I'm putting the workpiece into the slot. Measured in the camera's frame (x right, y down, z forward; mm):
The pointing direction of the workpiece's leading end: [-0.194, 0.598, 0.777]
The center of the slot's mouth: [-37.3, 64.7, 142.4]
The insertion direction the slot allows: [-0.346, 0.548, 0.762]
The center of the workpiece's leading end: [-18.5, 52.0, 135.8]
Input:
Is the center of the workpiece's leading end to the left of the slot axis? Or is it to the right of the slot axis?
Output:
Right
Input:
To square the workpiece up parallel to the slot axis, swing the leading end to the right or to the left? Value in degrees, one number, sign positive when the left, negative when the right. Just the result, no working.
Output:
9
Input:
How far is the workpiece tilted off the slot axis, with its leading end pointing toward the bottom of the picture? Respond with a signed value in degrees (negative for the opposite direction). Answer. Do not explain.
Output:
2
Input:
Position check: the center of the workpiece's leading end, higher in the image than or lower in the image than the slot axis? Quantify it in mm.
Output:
Higher, 6.4 mm
